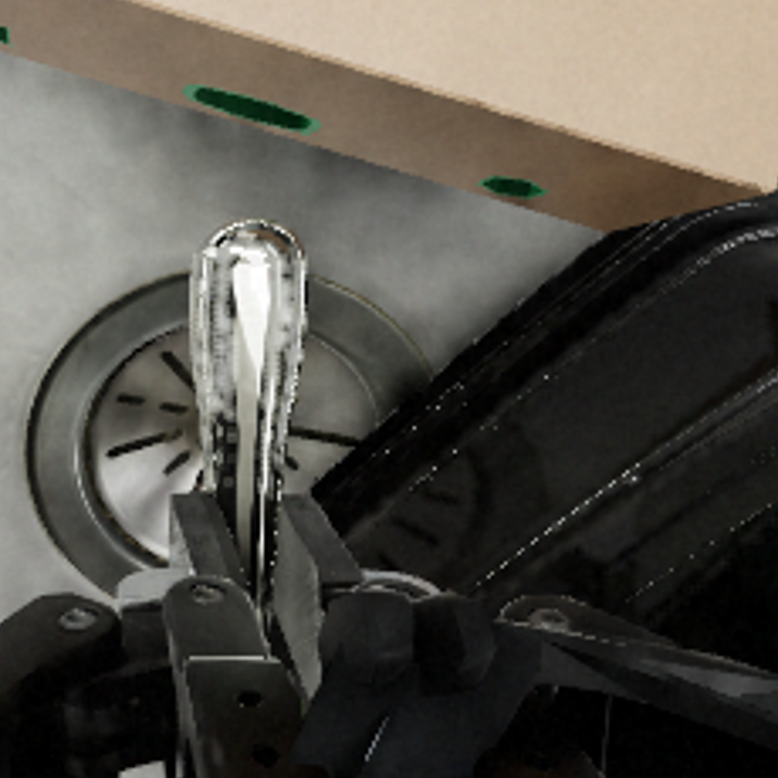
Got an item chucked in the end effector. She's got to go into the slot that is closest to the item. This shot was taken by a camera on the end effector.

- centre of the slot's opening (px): (251, 109)
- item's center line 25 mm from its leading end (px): (246, 357)
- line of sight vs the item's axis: 86°
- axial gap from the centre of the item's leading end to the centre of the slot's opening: 20 mm
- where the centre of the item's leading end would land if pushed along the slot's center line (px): (282, 107)
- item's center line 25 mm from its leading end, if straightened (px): (210, 351)
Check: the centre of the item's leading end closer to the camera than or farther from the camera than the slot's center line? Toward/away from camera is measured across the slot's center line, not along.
closer
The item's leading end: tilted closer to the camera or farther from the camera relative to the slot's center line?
closer
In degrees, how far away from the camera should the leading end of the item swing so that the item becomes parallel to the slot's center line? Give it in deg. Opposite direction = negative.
+8
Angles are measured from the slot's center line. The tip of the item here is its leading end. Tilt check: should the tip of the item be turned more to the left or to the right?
right
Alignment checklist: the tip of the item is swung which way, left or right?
left
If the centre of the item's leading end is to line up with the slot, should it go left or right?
left
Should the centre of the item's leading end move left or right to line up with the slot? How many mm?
5 mm left
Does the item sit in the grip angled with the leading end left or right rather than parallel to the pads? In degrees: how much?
0°
